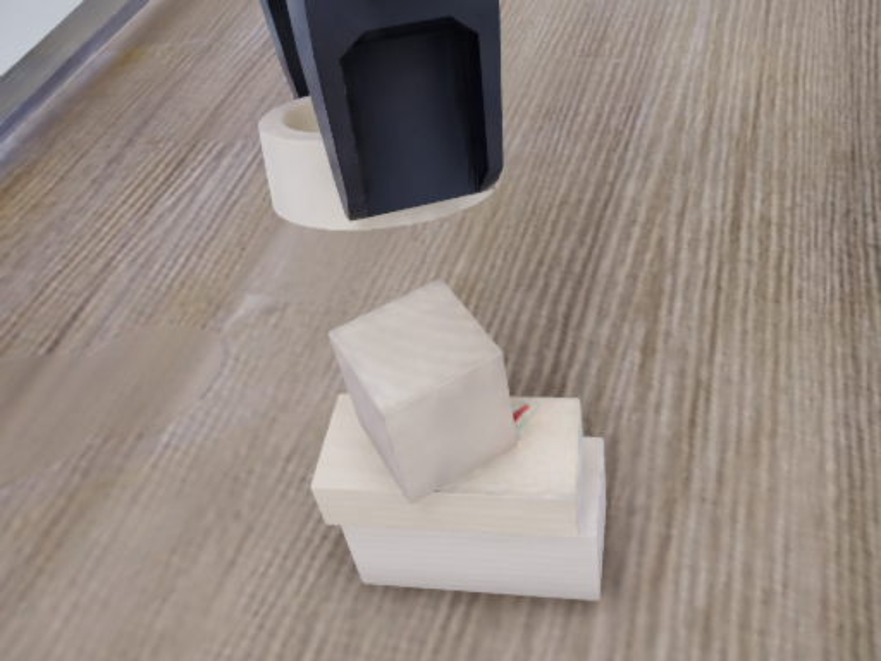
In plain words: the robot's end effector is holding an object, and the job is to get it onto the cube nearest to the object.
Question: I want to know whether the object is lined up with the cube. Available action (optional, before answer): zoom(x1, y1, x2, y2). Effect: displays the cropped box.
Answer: zoom(190, 20, 680, 510)
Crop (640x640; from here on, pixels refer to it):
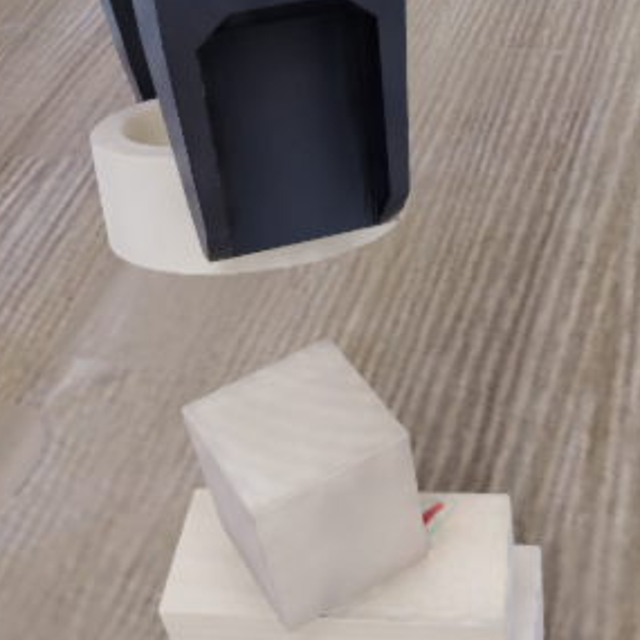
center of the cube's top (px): (291, 418)
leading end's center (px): (257, 221)
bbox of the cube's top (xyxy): [176, 333, 415, 517]
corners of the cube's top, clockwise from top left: (176, 404), (328, 333), (415, 434), (250, 517)
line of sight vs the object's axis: 73°
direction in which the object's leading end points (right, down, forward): [0.10, 0.89, 0.44]
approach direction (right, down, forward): [0.16, 0.71, 0.69]
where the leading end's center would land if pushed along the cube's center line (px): (304, 415)
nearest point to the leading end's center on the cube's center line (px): (242, 225)
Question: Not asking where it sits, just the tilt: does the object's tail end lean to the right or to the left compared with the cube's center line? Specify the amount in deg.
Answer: right, 6°
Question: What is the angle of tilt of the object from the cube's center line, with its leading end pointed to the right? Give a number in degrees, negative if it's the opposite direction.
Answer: -6
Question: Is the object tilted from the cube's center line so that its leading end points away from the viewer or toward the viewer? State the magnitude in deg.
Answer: toward, 17°
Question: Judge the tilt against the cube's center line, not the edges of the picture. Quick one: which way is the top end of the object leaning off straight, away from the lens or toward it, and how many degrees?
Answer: Away from the lens, 17°
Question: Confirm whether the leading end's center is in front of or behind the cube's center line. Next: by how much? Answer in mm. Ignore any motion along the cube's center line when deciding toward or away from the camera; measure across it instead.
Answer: behind, 0.1 mm
